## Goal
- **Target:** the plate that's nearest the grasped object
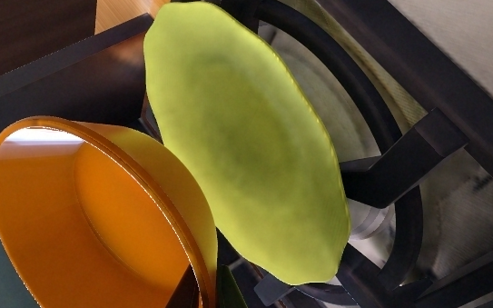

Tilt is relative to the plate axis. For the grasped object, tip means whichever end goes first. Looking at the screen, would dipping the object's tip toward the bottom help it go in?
Yes

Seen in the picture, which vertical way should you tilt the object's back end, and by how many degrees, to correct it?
Up, 8°

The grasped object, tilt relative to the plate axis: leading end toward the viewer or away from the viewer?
Away

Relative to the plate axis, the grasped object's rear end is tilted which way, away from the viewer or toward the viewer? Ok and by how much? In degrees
20 degrees toward

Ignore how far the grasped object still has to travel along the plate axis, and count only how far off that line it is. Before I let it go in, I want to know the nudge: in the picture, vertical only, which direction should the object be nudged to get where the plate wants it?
Up

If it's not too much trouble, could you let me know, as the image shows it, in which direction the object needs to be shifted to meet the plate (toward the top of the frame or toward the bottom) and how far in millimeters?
Toward the top of the frame, 3 mm

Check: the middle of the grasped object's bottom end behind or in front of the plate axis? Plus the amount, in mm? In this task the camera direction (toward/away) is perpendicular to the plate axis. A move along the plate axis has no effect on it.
4 mm in front

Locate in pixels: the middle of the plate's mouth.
(226, 150)

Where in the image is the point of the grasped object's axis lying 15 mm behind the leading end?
(111, 234)

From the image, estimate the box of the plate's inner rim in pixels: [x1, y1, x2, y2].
[157, 36, 319, 258]

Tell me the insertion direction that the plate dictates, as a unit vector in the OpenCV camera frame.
[0.83, -0.41, 0.39]

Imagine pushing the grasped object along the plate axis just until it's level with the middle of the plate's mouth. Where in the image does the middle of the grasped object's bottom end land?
(235, 155)

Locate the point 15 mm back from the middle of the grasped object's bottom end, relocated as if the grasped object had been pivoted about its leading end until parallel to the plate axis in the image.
(100, 231)
